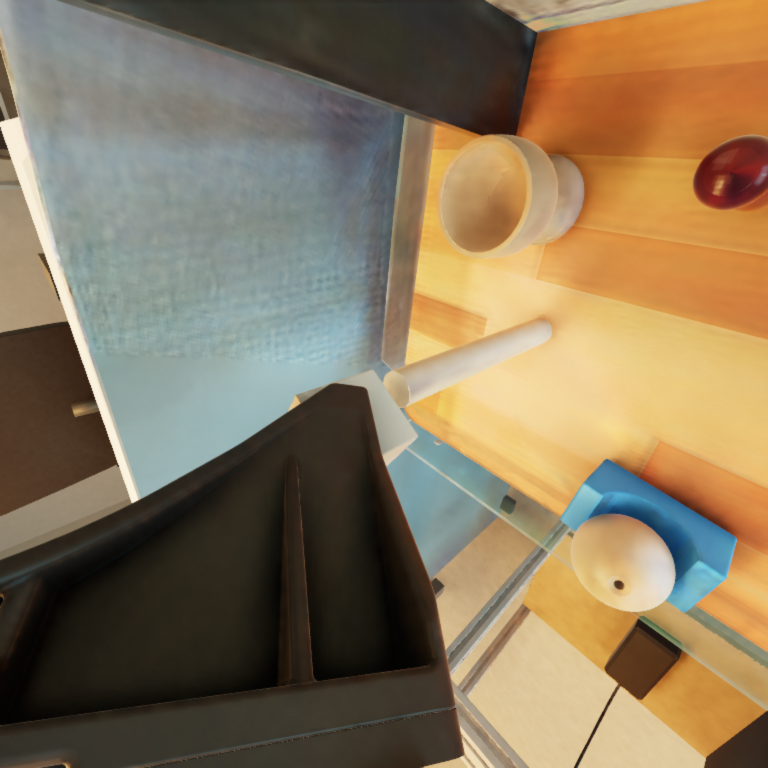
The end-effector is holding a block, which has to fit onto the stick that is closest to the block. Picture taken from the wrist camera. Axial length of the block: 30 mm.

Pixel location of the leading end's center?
[378, 421]
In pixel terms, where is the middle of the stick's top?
[395, 389]
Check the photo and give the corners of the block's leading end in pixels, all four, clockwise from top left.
[373, 368], [419, 436], [383, 469], [345, 409]
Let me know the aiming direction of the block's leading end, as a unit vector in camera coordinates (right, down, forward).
[0.74, -0.28, 0.62]
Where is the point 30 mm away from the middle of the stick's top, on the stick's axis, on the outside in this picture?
[332, 416]
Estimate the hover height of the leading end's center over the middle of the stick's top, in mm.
14.9
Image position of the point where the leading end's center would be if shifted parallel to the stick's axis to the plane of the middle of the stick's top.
[407, 407]
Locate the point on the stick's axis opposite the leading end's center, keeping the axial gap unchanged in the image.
[366, 401]
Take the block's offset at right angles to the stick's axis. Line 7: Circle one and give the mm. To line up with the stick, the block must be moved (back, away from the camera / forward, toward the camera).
Back, away from the camera, 2.0 mm
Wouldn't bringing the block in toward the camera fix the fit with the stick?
No
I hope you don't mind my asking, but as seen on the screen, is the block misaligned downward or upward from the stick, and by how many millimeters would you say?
Downward, 8.1 mm
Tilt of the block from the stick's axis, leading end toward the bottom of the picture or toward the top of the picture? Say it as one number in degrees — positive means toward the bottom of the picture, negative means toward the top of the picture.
0.7
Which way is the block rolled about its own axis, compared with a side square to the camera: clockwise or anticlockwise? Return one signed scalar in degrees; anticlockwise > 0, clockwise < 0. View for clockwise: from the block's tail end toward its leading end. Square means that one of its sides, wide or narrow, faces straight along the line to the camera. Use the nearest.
15.5
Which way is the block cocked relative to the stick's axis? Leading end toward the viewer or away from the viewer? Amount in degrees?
0.2 degrees toward
